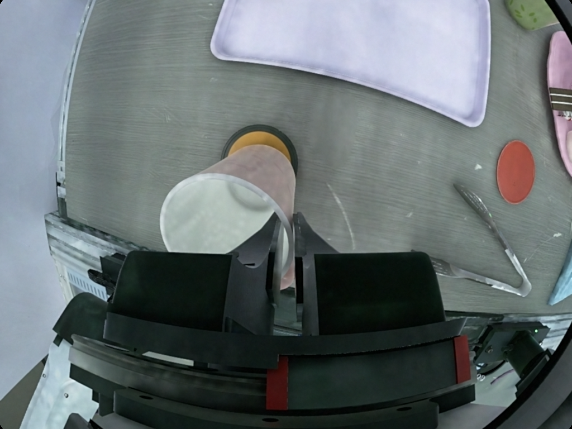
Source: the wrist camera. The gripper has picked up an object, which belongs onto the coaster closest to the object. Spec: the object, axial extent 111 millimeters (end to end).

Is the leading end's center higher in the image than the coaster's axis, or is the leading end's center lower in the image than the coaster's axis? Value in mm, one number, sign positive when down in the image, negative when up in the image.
12.3
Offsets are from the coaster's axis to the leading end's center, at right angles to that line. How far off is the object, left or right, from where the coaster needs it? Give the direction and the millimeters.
6.1 mm right
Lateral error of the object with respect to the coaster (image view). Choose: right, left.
Right
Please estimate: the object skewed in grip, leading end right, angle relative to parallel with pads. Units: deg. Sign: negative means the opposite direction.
4.8
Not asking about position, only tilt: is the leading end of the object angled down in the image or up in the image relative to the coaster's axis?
Up
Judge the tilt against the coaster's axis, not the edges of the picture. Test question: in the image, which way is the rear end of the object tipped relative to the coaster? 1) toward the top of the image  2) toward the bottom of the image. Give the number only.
2
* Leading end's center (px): (260, 177)
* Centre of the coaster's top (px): (257, 164)
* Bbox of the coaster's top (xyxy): [220, 123, 298, 203]
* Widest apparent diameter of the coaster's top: 80 px
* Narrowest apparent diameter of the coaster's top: 78 px
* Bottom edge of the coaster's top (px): (258, 203)
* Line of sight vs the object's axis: 23.3°
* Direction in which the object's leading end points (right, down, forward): [0.11, -0.47, 0.87]
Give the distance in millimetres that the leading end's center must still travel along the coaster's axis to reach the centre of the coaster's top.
Hard to tell when looking along the axis: probably 6 to 33 mm. A look from the side would settle it.
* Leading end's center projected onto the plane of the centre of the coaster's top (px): (263, 176)
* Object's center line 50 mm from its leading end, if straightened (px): (246, 185)
